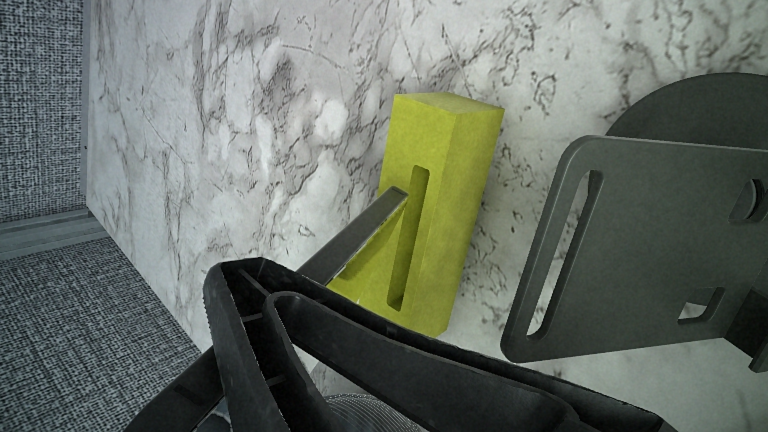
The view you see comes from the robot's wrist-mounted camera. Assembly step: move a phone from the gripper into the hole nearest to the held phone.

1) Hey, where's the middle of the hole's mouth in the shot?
[406, 242]

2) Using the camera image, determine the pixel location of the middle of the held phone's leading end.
[371, 254]

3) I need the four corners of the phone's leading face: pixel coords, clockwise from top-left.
[391, 191], [408, 200], [352, 311], [337, 302]

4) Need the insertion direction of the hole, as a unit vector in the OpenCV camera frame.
[0.64, -0.21, 0.74]

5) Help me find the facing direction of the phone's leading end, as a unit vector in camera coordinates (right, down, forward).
[0.29, -0.30, 0.91]

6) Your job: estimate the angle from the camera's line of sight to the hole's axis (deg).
41

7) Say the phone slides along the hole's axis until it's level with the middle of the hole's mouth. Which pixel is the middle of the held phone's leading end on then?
[405, 240]

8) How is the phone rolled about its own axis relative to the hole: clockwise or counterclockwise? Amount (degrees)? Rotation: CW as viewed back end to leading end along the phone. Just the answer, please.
14° clockwise

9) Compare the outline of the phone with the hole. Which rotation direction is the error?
Clockwise

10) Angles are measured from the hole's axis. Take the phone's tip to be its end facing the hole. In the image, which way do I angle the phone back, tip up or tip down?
Tip down

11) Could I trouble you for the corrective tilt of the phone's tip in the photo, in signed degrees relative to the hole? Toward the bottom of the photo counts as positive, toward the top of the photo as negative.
+13°

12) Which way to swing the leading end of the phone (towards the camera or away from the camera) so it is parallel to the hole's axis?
Towards
